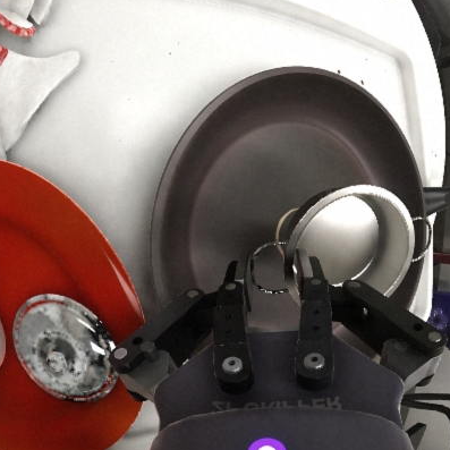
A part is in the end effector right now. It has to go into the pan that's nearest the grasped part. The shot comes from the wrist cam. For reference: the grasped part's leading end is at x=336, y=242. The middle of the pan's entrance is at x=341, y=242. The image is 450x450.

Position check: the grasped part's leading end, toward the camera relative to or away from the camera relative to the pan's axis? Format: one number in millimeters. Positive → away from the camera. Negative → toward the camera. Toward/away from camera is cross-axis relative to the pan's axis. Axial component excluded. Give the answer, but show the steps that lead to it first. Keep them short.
Leading end at x=336, y=242, pan at x=341, y=242
Gap along the axis ≈ 21.5 mm
Pushed straight in, it lands at x=318, y=239
Its miss has a component of 23.4 px toward the camera
Scale that way ≈ 0.87 px/mm
Offset = 23.4 / 0.87 = 26.9 mm
=> -26.9
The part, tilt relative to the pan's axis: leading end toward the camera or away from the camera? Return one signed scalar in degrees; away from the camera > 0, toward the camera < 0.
17
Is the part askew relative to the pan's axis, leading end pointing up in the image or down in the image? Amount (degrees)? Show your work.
Leading end at x=336, y=242
30 mm back along its center line: x=354, y=257
If it were straight, that would be at x=367, y=245
The difference has a component of 12.9 px down in the image
At about 1.5 px/mm, that's 12.9 / 1.5 = 8.6 mm
Its tail end leans asin(8.6 / 30) = 17° that way, so its leading end points up in the image
=> Up, 17°
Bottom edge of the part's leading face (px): x=323, y=289
